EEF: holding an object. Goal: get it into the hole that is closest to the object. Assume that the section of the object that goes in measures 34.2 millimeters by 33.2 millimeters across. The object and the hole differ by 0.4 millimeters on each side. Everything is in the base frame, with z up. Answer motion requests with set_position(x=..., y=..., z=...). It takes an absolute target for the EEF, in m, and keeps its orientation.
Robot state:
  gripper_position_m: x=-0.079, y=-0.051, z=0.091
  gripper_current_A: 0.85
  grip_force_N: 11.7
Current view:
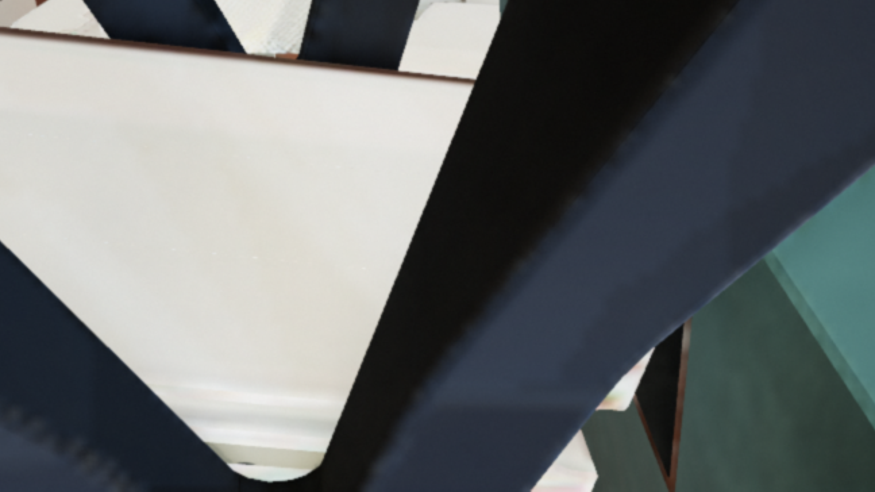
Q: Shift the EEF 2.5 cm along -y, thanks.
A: set_position(x=-0.079, y=-0.076, z=0.091)
